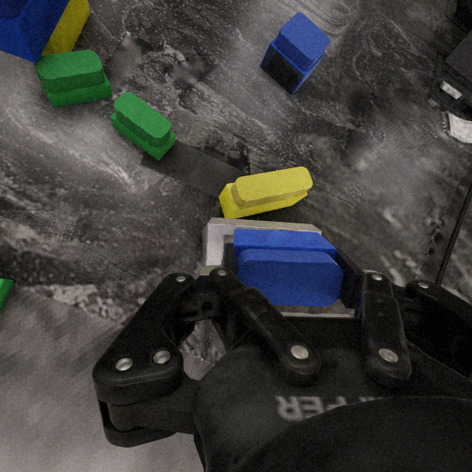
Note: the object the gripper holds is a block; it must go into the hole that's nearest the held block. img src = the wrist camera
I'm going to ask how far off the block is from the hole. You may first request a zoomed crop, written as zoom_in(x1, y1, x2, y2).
zoom_in(180, 140, 390, 350)
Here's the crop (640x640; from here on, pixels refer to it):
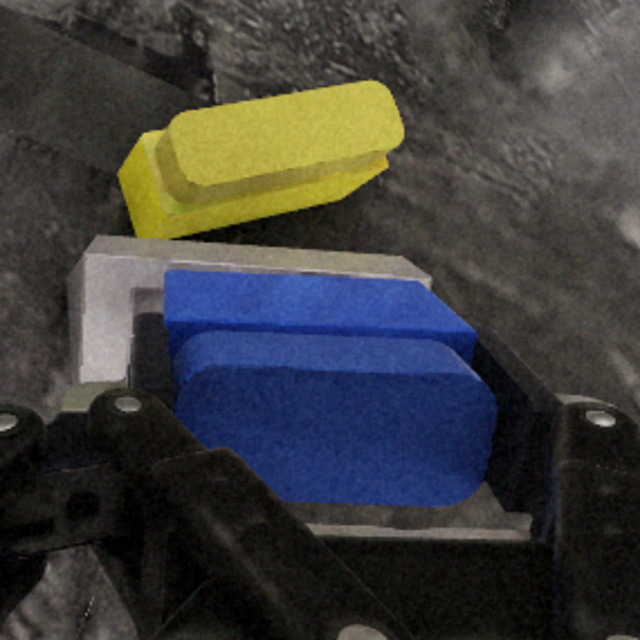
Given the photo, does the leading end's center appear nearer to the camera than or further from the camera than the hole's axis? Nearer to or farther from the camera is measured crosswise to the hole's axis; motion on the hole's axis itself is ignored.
nearer
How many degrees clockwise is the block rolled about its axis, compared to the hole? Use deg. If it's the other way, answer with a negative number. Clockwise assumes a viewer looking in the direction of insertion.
-1
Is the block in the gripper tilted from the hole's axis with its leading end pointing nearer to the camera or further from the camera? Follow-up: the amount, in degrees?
nearer, 4 degrees
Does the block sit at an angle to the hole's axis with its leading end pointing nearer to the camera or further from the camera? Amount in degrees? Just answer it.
nearer, 4 degrees
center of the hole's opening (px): [243, 353]
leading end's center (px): [287, 335]
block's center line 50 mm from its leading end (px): [327, 424]
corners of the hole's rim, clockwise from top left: [129, 286], [369, 303], [354, 418], [123, 402]
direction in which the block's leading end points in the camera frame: [-0.01, -0.28, 0.96]
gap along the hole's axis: 20.1 mm
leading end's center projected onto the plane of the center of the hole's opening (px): [279, 314]
